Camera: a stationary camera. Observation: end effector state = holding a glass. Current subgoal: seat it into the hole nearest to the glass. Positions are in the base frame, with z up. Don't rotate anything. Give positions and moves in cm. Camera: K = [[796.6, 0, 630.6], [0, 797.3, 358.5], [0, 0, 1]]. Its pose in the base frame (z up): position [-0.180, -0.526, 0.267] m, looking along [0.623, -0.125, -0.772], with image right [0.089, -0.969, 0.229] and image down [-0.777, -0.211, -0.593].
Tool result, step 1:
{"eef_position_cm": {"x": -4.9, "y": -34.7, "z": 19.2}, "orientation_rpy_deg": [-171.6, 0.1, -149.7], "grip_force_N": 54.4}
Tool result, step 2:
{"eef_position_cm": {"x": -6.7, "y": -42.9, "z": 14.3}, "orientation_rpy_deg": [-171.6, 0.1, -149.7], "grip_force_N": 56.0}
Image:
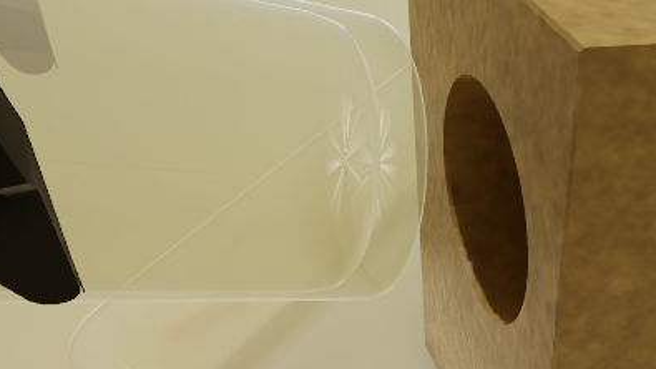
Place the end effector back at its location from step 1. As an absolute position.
{"x": -4.9, "y": -34.7, "z": 19.2}
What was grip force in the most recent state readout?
56.0 N
